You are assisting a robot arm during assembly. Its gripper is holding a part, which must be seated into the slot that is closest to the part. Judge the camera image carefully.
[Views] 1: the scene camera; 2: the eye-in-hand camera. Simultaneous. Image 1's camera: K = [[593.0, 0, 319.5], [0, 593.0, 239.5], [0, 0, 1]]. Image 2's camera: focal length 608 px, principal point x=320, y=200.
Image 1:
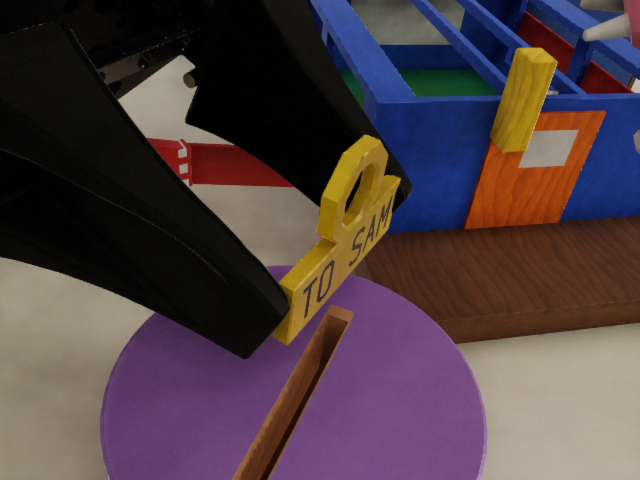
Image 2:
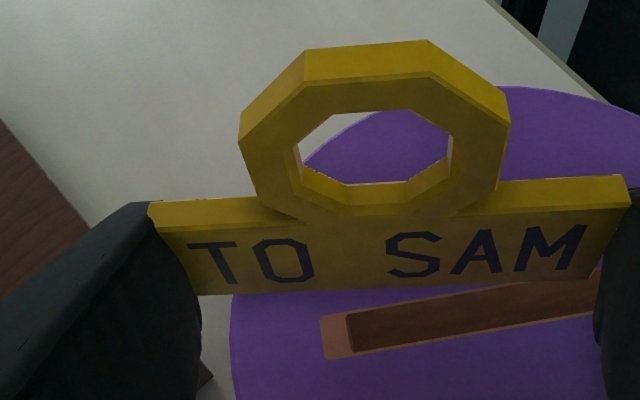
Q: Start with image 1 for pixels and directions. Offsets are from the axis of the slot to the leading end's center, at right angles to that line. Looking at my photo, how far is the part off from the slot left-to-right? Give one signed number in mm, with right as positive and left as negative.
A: +5.7 mm
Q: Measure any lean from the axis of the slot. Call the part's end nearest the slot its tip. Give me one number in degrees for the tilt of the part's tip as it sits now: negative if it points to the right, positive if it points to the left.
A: +2°
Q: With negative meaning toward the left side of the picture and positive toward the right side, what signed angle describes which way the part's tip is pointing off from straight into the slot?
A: -2°
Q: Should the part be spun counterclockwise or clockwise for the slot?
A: Counterclockwise
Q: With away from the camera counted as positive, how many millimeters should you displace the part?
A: -19.4 mm
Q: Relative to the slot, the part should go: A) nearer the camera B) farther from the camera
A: A
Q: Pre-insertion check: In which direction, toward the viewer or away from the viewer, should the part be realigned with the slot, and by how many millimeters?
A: Toward the viewer, 19.4 mm
